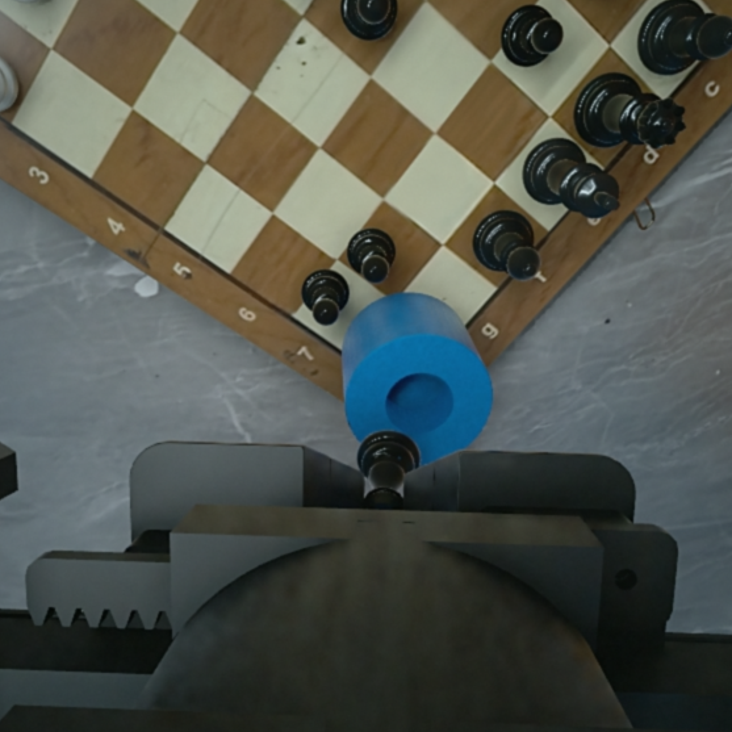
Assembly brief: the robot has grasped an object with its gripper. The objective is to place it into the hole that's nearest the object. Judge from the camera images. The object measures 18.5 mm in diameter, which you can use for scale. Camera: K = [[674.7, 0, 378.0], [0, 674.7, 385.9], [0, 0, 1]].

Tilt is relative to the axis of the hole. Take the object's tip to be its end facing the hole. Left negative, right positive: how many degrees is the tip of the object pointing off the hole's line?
9°
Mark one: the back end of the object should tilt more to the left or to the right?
right
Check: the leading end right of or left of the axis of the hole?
left
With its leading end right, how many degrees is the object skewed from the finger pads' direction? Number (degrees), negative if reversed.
+2
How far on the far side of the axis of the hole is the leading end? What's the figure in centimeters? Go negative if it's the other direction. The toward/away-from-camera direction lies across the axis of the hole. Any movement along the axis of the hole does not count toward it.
+0.42
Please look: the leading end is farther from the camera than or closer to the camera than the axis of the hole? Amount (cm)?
0.42 cm farther
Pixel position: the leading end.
[388, 455]
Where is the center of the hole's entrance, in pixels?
[419, 403]
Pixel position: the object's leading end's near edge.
[382, 428]
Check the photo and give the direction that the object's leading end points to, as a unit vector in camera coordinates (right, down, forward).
[0.07, -0.49, 0.87]
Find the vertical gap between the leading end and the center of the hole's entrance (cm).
1.84
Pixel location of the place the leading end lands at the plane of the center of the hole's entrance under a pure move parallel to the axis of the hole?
[383, 423]
